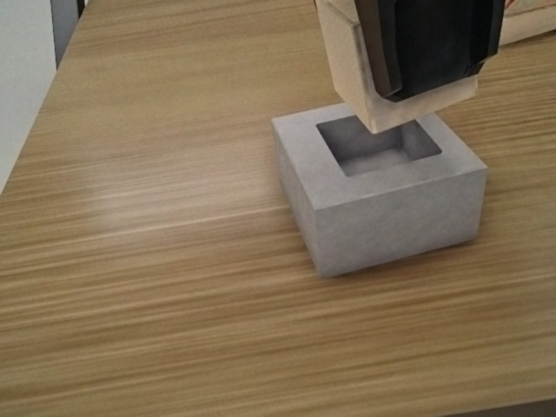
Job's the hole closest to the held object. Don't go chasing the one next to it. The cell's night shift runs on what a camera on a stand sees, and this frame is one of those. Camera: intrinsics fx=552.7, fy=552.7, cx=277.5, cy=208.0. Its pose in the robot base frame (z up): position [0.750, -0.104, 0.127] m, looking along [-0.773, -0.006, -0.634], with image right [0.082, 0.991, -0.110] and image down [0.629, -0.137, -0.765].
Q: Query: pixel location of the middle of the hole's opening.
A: [376, 137]
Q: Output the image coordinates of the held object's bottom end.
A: [402, 92]
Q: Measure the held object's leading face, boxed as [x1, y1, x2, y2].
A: [333, 55, 482, 136]
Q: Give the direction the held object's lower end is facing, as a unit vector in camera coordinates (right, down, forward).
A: [0.26, 0.75, 0.60]
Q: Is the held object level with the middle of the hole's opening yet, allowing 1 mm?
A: No
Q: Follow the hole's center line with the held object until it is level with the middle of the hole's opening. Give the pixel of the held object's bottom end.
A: [400, 159]
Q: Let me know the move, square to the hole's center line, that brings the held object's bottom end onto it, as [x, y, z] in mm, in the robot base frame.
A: [-13.4, -4.2, 0.0]
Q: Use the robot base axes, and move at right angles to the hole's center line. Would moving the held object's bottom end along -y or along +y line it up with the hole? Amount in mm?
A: -y, 4.2 mm
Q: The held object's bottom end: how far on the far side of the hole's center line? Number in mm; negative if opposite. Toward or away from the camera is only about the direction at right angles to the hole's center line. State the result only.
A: -12.0
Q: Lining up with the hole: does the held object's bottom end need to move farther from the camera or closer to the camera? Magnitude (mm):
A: Farther, 12.0 mm
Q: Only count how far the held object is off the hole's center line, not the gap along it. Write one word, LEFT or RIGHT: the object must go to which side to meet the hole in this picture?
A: LEFT
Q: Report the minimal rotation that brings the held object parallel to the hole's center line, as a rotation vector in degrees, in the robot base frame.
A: [-9, 2, 0]
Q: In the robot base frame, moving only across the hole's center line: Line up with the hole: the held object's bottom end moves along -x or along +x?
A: -x
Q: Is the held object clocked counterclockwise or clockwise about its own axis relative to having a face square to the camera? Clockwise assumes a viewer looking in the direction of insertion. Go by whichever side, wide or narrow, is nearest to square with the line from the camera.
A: Counterclockwise
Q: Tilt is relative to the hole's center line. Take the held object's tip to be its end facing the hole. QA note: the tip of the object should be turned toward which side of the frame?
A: Left
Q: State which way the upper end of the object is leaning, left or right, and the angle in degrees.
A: Left, 9 degrees
